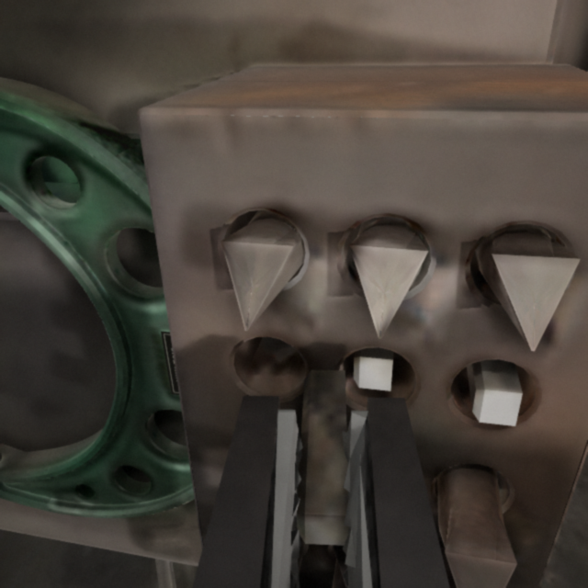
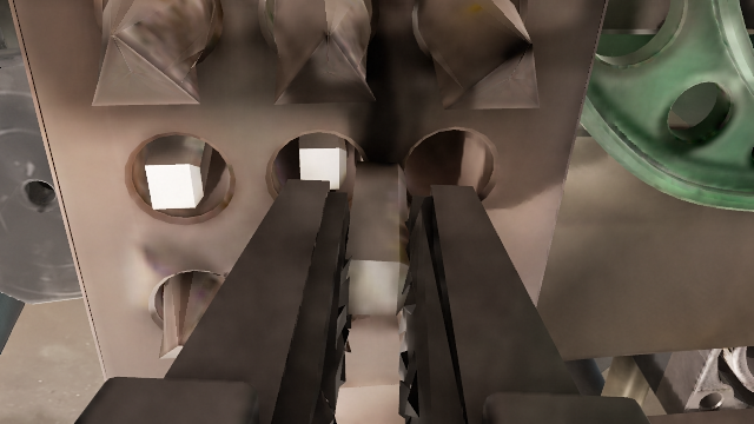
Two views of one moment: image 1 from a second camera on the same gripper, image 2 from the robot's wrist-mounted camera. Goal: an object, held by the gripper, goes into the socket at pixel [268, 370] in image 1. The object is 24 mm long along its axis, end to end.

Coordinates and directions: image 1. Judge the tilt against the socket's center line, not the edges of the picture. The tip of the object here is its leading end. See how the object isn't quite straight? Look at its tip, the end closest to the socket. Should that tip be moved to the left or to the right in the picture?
Right
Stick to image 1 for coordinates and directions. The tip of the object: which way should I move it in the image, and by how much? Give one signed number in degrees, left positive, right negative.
-10°
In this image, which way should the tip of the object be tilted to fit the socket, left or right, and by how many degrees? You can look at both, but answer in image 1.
Right, 10 degrees
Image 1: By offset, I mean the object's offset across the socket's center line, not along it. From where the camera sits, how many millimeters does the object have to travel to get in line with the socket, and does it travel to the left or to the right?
9 mm, to the left
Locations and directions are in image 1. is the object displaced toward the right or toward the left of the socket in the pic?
toward the right
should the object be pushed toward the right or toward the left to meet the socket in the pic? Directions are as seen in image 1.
toward the left
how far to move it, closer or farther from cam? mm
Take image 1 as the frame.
farther, 3 mm
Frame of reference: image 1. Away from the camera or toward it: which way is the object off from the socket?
toward
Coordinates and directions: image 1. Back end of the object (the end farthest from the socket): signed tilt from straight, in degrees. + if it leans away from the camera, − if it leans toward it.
3°
